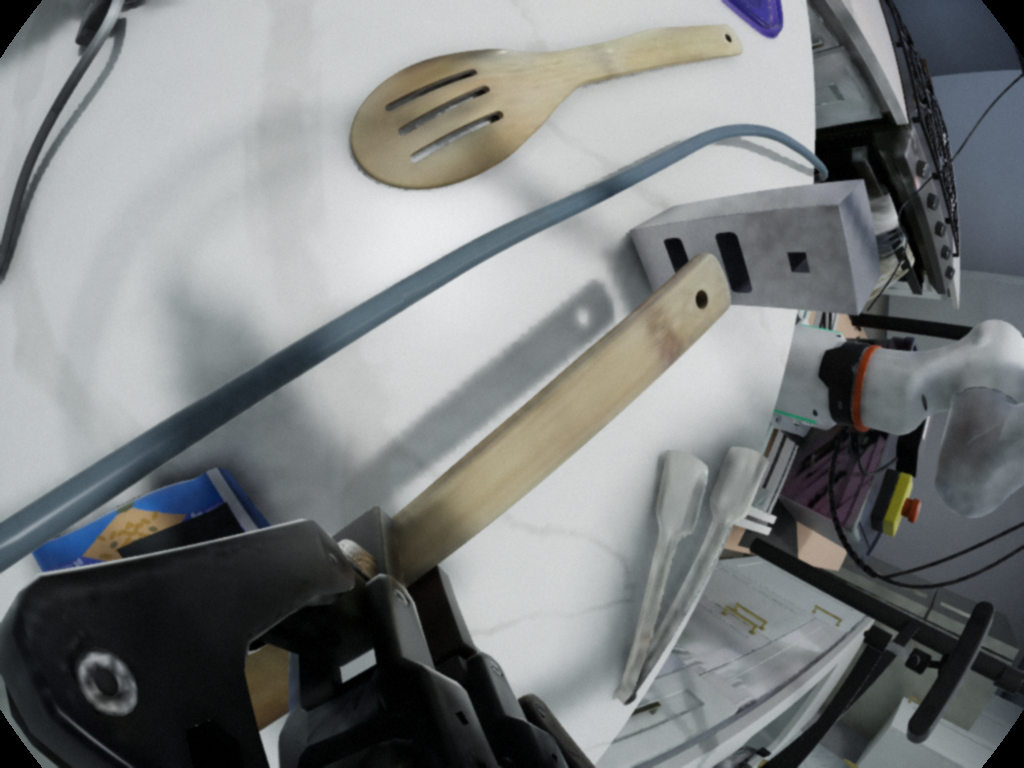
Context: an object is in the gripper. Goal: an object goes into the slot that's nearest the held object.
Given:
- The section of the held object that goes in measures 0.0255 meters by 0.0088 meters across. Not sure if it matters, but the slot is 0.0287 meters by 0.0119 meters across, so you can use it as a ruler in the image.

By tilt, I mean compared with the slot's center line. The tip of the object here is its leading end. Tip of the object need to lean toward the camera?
No

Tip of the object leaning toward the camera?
Yes

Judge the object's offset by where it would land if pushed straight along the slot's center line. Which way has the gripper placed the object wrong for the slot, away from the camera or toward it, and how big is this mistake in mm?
Toward the camera, 1.6 mm.

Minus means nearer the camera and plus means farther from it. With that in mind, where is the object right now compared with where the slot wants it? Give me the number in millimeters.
-1.6 mm

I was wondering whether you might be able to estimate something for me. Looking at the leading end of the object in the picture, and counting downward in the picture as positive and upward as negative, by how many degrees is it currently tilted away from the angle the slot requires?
-3°

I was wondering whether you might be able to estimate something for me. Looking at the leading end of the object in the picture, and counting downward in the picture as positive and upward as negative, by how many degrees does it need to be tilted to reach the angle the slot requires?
+3°
